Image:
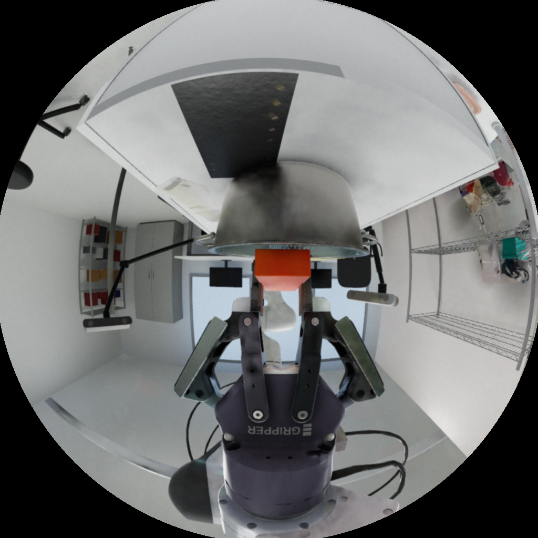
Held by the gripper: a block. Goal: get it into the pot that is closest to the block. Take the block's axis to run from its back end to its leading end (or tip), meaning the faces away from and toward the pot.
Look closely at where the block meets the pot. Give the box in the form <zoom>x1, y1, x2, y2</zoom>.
<zoom>110, 100, 430, 420</zoom>
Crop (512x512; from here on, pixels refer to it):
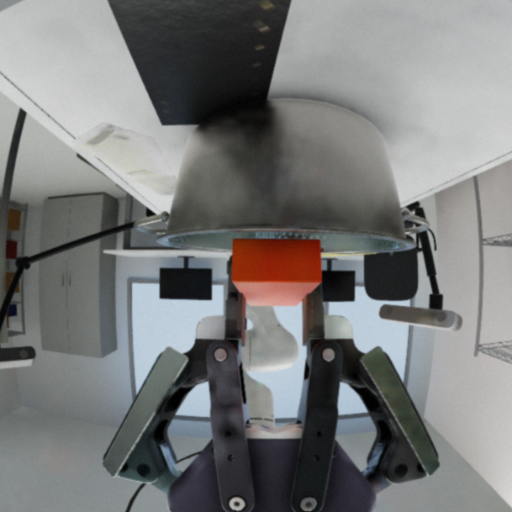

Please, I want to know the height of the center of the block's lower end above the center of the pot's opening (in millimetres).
10.5 mm

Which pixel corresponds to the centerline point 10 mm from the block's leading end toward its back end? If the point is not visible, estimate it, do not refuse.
x=274, y=287

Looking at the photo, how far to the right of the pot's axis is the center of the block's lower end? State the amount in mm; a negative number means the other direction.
-5.5

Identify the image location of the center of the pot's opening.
x=285, y=246

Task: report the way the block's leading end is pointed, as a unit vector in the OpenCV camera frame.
[0.02, -0.98, 0.20]

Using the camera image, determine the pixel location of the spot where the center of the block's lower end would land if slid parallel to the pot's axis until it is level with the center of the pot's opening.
x=274, y=244

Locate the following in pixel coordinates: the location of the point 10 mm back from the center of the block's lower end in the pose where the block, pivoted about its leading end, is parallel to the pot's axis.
x=273, y=288

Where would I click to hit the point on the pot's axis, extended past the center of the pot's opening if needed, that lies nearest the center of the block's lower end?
x=285, y=267

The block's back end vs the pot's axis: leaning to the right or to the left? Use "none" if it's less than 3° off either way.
none

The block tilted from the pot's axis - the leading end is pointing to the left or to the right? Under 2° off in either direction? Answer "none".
none

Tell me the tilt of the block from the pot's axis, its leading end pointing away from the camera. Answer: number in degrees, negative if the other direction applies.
11

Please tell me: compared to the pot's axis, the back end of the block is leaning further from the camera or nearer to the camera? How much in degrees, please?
nearer, 11°

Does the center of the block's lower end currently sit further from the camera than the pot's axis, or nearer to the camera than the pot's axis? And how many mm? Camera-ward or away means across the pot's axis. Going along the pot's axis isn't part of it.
Unclear from this view: somewhere between 10.0 mm nearer and 12.0 mm further. A closer look or another angle would help.

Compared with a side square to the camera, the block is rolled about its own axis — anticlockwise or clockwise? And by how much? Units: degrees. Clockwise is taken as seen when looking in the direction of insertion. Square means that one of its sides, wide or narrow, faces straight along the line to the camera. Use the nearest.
clockwise, 1°
